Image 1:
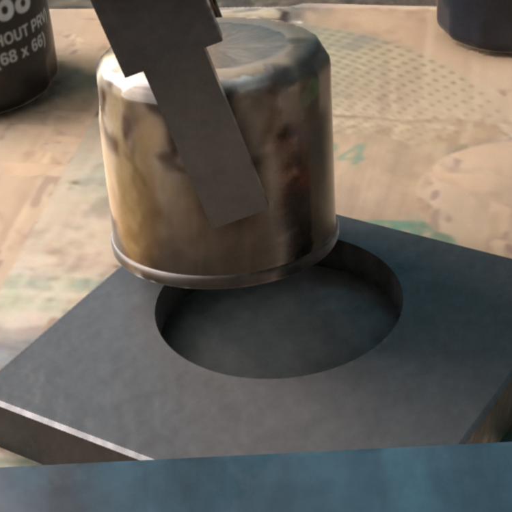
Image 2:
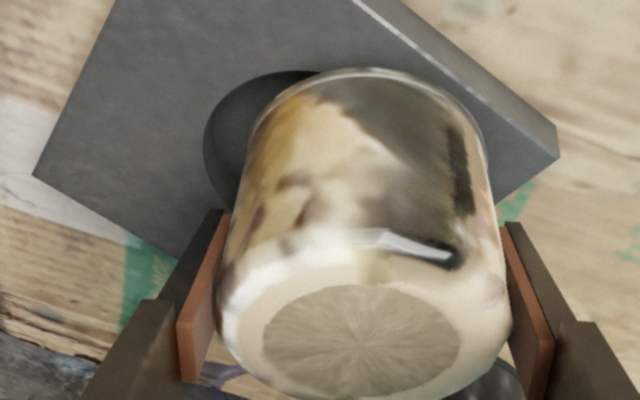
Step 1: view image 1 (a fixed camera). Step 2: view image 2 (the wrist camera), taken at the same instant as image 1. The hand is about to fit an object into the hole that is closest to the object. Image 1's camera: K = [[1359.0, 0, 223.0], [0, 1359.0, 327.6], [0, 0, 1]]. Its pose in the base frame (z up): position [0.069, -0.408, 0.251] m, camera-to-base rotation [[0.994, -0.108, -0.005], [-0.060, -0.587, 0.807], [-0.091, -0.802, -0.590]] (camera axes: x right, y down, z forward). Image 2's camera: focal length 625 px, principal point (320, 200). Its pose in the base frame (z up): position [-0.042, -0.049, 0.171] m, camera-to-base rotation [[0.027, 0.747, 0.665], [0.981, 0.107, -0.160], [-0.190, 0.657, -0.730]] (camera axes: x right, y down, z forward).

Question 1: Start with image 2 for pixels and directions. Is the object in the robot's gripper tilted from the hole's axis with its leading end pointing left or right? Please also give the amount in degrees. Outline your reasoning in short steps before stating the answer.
Leading end at (363, 166)
50 mm back along its center line: (360, 308)
If it were straight, that would be at (333, 302)
The difference has a component of 28.3 px right
At about 4.4 px/mm, that's 28.3 / 4.4 = 6.4 mm
Its rear end leans asin(6.4 / 50) = 7° that way, so its leading end points left
=> left, 7°
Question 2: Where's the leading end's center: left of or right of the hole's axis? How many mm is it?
right, 14.4 mm
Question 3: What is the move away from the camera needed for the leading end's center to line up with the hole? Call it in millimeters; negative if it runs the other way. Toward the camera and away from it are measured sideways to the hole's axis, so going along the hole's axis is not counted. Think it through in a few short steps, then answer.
Image 2: leading end at (363, 166), hole at (312, 172)
Image 1: leading end at (225, 241), hole at (278, 301)
Let g be the gap along the axis, d the offset away from image 2's camera, and s the offset to the right in image 2
s ≈ 14.4 mm
In image 2 it looks -6.0 mm out along the axis: 0.65 g + 0.75 d - 0.04 s = -6.0
In image 1 it looks 19.1 mm out along the axis: 0.82 g - 0.1 d + 0.57 s = 19.1
Solving: g = 11.2 mm, d = -17.0 mm
=> 17.0
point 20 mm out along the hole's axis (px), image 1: (273, 243)
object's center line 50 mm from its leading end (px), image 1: (213, 80)
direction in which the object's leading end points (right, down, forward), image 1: [0.07, 0.87, 0.48]
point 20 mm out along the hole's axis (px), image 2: (299, 214)
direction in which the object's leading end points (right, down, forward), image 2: [0.06, -0.69, 0.73]
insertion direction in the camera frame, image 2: [0.19, -0.66, 0.73]
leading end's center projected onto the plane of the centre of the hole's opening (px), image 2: (369, 143)
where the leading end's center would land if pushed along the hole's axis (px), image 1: (228, 272)
